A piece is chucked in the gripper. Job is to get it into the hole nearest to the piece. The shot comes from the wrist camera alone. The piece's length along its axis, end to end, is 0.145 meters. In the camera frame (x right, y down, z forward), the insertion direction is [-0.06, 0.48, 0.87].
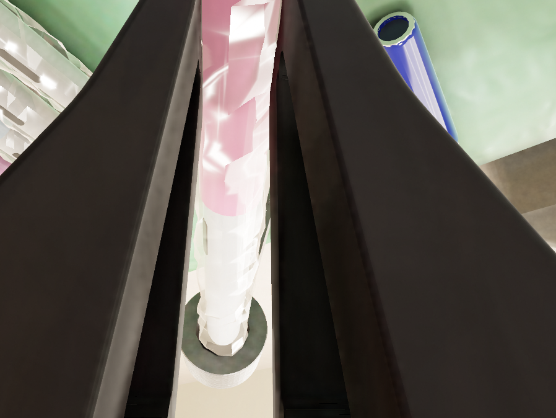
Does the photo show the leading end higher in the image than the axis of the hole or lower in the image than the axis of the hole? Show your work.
Leading end at [223, 333], hole at [222, 328]
Gap along the axis ≈ 3.5 mm
Pushed straight in, it lands at [223, 336]
Its miss has a component of 8.1 px toward the bottom of the picture
Scale that way ≈ 2.88 px/mm
Offset = 8.1 / 2.88 = 2.8 mm
Answer: Lower

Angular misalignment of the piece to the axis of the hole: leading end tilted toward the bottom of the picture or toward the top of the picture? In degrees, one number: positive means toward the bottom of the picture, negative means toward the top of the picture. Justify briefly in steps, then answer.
Leading end at [223, 333]
50 mm back along its center line: [227, 261]
If it were straight, that would be at [225, 285]
The difference has a component of 24.9 px toward the top of the picture
At about 3.72 px/mm, that's 24.9 / 3.72 = 6.7 mm
Its rear end leans asin(6.7 / 50) = 8° that way, so its leading end points toward the bottom of the picture
Answer: 8

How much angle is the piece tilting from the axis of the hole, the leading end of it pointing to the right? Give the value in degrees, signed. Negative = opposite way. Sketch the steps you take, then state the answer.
Leading end at [223, 333]
50 mm back along its center line: [227, 261]
If it were straight, that would be at [225, 285]
The difference has a component of 1.7 px to the right
At about 3.92 px/mm, that's 1.7 / 3.92 = 0.4 mm
Its rear end leans asin(0.4 / 50) = 0° that way
Answer: 0

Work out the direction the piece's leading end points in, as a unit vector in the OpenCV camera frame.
[-0.07, 0.59, 0.80]
